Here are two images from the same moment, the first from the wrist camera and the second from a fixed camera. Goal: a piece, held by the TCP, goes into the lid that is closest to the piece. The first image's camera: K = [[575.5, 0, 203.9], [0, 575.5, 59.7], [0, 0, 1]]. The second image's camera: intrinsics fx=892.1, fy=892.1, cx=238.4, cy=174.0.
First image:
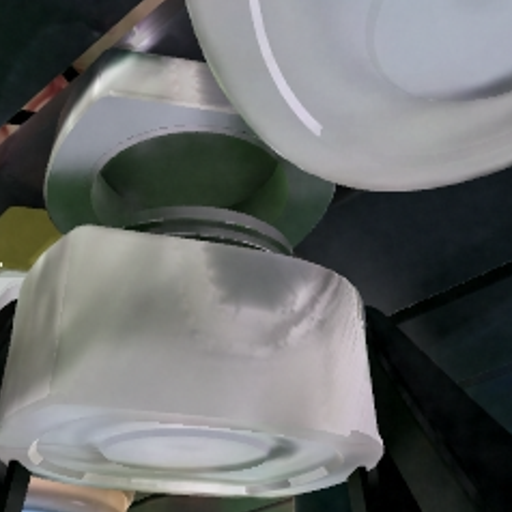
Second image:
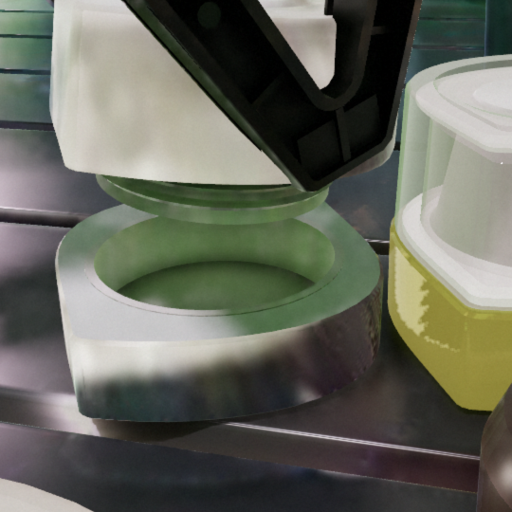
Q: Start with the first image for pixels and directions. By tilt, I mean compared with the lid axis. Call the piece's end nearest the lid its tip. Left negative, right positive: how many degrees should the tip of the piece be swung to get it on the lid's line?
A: -4°
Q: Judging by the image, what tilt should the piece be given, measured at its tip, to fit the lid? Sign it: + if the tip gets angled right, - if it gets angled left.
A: -4°
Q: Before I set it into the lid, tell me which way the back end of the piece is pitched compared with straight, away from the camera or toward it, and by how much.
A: Away from the camera by 5°
